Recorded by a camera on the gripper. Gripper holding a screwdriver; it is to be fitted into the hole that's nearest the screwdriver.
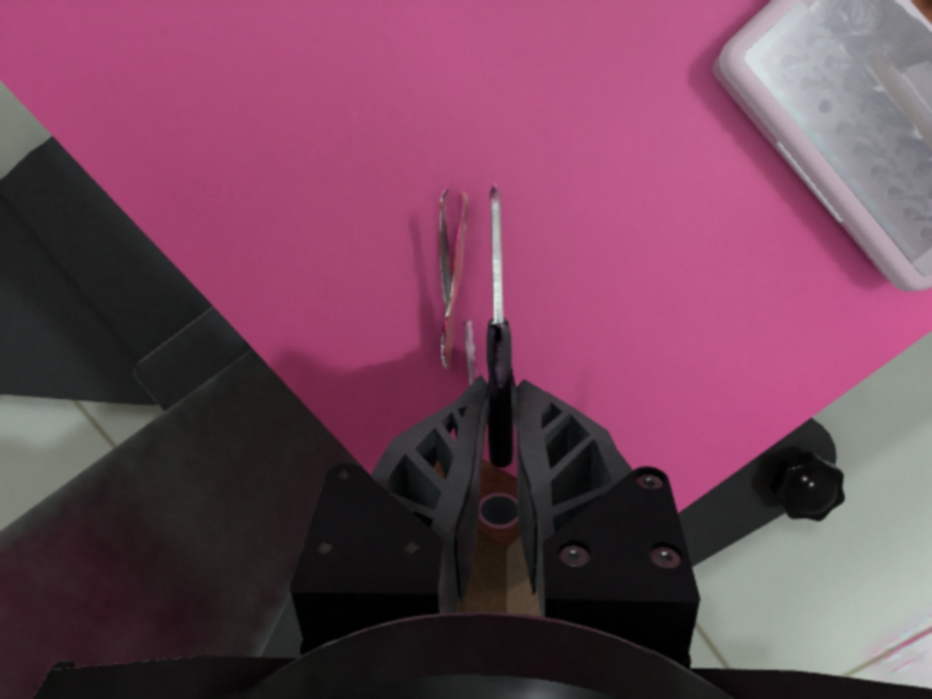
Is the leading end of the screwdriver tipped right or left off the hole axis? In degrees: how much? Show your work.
Leading end at x=501, y=461
50 mm back along its center line: x=497, y=311
If it were straight, that would be at x=500, y=320
The difference has a component of 3.4 px left
At about 3.9 px/mm, that's 3.4 / 3.9 = 0.9 mm
Its tail end leans asin(0.9 / 50) = 1° that way, so its leading end points right
Answer: 1° right
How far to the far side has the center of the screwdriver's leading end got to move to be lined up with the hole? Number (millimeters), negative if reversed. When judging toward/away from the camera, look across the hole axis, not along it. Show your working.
Leading end at x=501, y=461, hole at x=499, y=510
Gap along the axis ≈ 23.2 mm
Pushed straight in, it lands at x=501, y=514
Its miss has a component of 3.9 px to the near side
Scale that way ≈ 2.46 px/mm
Offset = 3.9 / 2.46 = 1.6 mm
Answer: 1.6
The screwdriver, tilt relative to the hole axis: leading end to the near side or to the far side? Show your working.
If it were straight, the screwdriver would be seen about 45° from end-on
It's seen about 50° from end-on
Its tail end leans 50 - 45 = 5° to the far side, so its leading end points to the near side
Answer: Near side
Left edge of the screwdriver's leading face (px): x=489, y=461
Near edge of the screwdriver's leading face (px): x=501, y=469
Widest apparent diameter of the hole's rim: 37 px
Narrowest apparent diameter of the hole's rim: 29 px
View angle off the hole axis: 41°
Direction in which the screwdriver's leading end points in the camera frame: [0.05, 0.85, 0.52]
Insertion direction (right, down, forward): [0.03, 0.80, 0.59]
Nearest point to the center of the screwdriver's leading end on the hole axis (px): x=499, y=457
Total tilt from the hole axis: 5°
